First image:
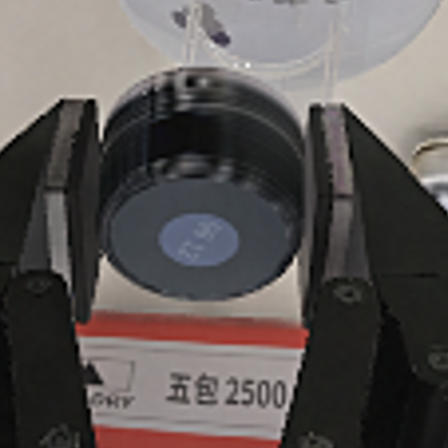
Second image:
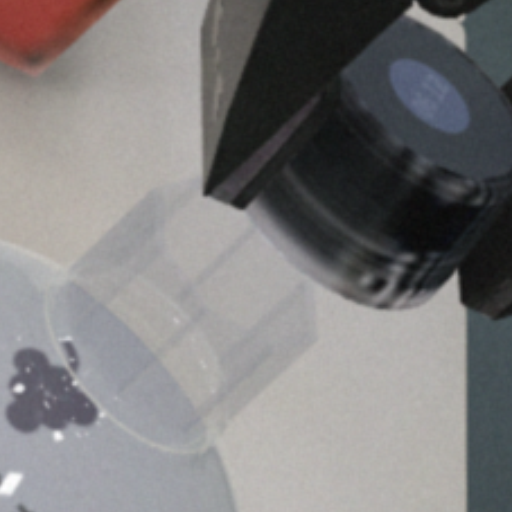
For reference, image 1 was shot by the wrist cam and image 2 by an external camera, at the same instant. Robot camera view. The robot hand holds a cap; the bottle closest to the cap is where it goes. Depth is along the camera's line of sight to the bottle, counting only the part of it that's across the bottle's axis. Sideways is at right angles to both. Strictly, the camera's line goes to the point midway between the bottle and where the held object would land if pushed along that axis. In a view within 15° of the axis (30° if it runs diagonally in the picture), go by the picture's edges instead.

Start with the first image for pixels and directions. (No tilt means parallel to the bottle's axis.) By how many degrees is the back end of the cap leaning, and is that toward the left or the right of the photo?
5°, toward the right.
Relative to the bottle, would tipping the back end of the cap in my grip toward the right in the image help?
No
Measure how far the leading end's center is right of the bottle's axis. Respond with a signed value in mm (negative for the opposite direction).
-6.7
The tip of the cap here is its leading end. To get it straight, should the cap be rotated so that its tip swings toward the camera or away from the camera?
Away from the camera
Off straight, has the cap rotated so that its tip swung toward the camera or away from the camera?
Toward the camera
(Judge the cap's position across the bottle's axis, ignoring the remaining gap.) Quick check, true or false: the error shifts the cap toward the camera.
False
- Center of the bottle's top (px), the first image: (256, 82)
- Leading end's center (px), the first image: (203, 142)
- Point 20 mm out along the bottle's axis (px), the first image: (244, 168)
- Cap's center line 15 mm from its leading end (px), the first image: (199, 213)
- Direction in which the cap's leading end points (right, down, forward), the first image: [0.08, -0.65, 0.76]
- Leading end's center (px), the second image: (331, 209)
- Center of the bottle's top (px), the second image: (237, 263)
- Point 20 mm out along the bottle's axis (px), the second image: (346, 161)
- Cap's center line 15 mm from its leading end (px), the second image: (404, 126)
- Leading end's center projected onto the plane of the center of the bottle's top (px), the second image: (279, 256)
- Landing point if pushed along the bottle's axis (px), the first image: (210, 103)
